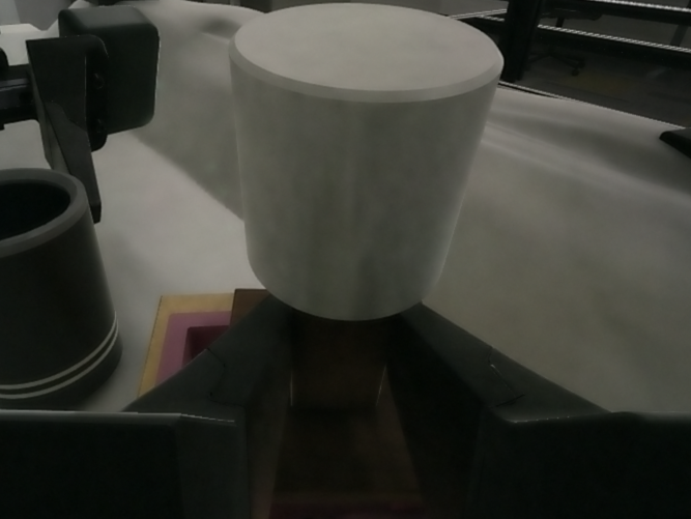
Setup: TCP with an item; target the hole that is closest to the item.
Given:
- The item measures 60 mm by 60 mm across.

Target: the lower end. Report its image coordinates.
(330, 386)
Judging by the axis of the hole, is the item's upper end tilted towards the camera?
yes
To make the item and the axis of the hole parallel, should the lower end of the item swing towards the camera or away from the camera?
towards
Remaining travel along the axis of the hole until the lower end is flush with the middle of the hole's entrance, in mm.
6 mm
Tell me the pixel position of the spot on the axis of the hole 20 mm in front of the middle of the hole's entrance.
(287, 353)
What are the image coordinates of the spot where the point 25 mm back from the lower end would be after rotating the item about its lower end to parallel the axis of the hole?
(337, 322)
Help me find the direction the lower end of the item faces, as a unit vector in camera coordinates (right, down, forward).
[-0.02, 0.77, 0.64]
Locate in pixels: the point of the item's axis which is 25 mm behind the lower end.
(335, 331)
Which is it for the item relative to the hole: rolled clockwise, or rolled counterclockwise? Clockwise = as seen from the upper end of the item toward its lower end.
clockwise
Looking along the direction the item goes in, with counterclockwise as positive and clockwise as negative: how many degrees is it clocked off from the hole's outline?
-5.7°
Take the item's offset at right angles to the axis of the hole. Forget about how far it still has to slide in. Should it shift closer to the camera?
Yes
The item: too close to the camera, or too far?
Too far
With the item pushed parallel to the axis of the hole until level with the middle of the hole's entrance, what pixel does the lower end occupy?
(329, 399)
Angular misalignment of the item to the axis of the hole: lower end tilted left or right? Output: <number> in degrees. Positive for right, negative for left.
+1.1
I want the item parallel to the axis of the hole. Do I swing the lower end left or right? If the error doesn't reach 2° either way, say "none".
none
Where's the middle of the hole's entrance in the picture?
(286, 401)
